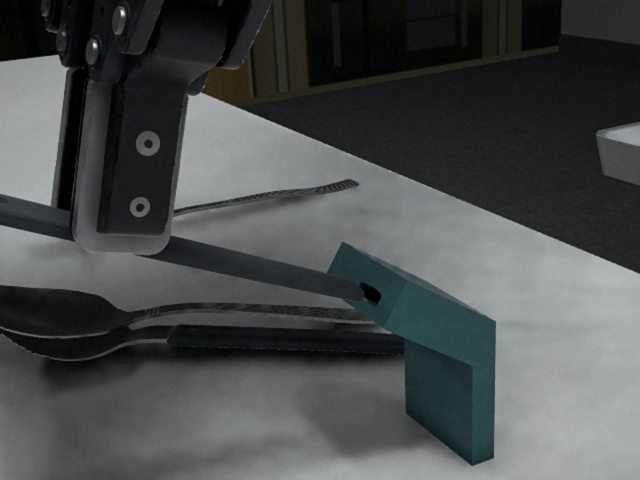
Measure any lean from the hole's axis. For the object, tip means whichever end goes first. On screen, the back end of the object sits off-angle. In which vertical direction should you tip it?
Up

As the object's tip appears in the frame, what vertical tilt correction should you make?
Tip tilted down

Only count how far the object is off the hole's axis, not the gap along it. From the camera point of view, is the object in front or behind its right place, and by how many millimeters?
In front, 2 mm

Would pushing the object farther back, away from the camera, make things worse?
No

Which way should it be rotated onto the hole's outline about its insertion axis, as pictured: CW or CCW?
CCW

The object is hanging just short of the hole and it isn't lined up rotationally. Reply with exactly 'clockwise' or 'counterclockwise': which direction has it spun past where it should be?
clockwise

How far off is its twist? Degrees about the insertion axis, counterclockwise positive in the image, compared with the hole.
-5

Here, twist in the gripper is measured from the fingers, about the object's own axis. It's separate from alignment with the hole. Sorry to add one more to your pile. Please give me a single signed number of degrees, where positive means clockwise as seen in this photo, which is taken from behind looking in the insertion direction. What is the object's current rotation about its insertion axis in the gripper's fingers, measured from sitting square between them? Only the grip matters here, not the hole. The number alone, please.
7
